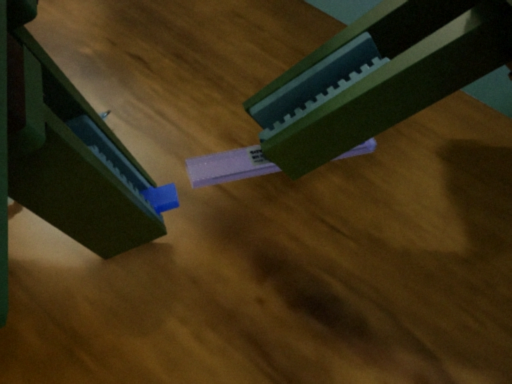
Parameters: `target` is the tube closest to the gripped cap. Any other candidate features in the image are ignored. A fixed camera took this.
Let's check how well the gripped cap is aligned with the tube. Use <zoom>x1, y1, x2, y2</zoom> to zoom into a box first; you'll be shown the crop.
<zoom>120, 150, 220, 250</zoom>
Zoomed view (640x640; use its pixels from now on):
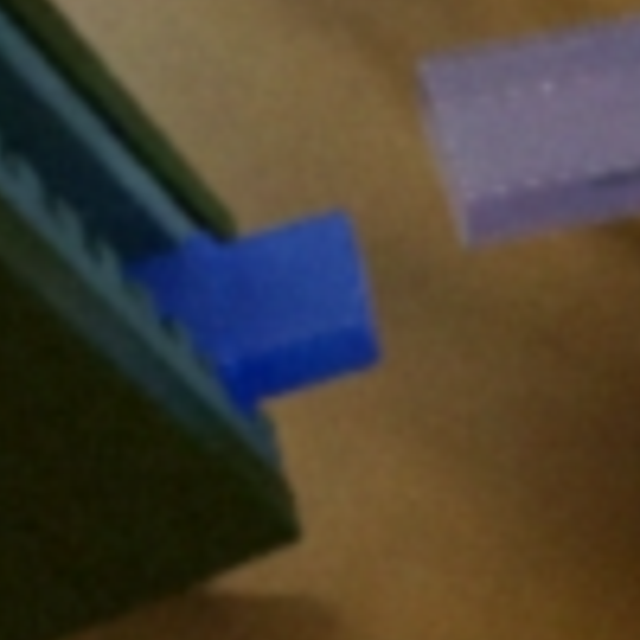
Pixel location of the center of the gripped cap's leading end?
[363, 285]
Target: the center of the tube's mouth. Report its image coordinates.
[441, 152]
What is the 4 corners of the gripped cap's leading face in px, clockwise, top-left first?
[342, 203], [359, 244], [385, 369], [367, 328]
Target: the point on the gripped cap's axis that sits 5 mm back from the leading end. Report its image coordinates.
[274, 312]
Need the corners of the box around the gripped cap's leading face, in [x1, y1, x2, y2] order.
[342, 203, 385, 369]
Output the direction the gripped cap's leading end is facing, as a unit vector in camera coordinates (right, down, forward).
[0.96, -0.29, 0.04]
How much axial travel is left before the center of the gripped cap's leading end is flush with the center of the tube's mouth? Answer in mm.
5.4 mm
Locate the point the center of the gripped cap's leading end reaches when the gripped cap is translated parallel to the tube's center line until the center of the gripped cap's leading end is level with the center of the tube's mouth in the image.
[460, 265]
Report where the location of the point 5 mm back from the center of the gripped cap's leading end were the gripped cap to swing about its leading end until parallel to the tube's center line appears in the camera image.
[271, 304]
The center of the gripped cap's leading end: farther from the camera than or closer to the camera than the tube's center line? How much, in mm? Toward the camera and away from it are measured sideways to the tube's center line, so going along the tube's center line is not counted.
Hard to tell from this view: probably between 5.0 mm closer and 5.0 mm farther. A closer look or another angle would help.
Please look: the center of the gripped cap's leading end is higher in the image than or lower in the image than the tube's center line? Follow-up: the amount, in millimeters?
lower, 6.2 mm
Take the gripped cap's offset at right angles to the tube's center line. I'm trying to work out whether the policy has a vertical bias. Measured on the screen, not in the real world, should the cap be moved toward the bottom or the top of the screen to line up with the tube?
Top
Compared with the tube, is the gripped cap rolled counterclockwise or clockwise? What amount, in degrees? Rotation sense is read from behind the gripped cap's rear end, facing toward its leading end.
counterclockwise, 7.5°
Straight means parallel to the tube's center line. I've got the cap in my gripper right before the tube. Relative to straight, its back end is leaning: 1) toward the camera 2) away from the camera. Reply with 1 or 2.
2
